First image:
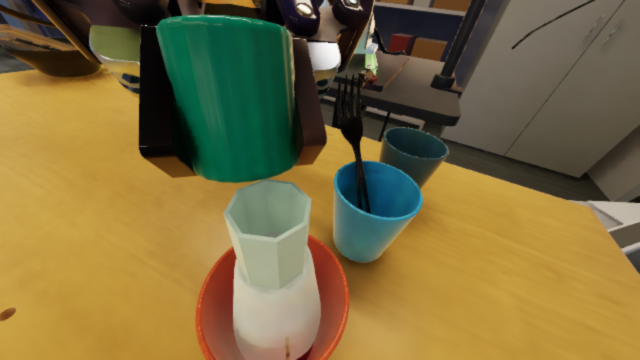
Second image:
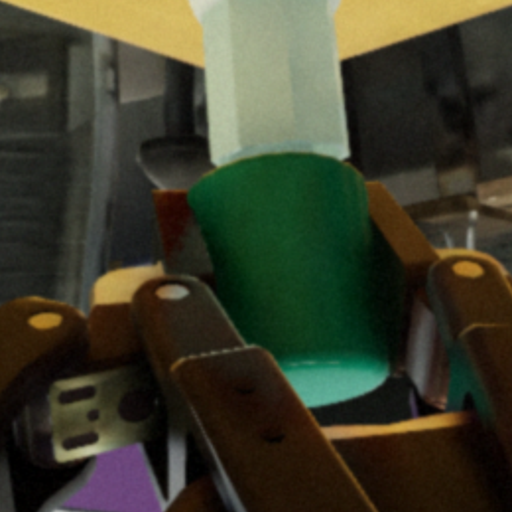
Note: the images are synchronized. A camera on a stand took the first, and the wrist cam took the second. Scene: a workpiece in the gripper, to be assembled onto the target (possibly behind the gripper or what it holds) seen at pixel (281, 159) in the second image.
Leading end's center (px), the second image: [274, 192]
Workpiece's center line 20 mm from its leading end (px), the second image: [285, 292]
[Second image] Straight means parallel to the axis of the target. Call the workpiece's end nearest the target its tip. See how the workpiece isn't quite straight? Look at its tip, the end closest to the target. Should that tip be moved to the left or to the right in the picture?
Right
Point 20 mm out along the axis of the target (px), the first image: [266, 156]
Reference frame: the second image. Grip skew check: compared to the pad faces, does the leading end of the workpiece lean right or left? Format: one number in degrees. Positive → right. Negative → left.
2
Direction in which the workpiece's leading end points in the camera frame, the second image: [-0.02, -0.84, 0.55]
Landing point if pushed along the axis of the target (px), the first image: [253, 183]
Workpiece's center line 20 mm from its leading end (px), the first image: [240, 101]
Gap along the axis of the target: 9.5 mm
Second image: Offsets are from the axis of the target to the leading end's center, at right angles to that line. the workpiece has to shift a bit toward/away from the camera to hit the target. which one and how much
away, 13.3 mm
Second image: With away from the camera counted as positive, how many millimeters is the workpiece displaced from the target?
-13.3 mm
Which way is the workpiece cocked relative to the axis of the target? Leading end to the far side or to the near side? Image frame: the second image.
Far side
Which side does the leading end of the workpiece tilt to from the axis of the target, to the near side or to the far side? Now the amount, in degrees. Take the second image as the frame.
15° to the far side
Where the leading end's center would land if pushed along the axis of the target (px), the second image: [270, 144]
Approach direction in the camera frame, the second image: [-0.04, -0.95, 0.31]
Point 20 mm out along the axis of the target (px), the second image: [289, 256]
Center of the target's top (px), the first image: [269, 205]
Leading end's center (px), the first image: [250, 162]
